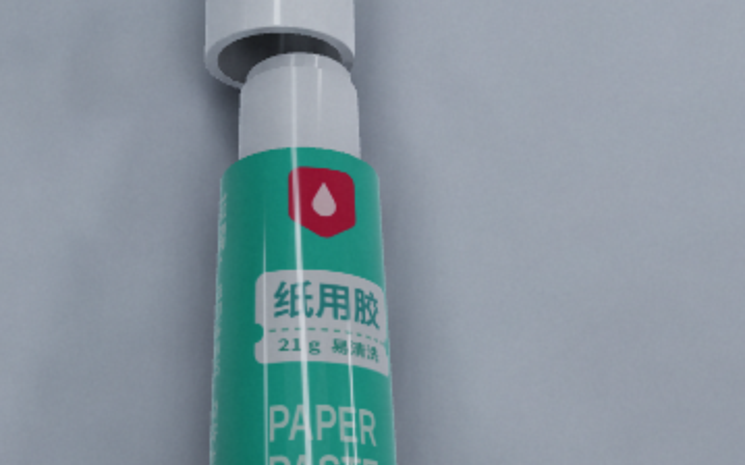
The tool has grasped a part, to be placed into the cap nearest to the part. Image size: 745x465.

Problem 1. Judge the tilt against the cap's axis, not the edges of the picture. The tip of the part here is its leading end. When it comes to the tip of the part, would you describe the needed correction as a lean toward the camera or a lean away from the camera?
Toward
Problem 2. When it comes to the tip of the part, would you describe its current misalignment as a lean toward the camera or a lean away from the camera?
Away
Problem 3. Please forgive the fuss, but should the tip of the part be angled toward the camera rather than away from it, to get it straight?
Yes
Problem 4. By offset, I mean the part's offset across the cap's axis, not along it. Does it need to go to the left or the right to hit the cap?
left
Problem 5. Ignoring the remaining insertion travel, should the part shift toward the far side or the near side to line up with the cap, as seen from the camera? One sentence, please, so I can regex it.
It should shift toward the near side.
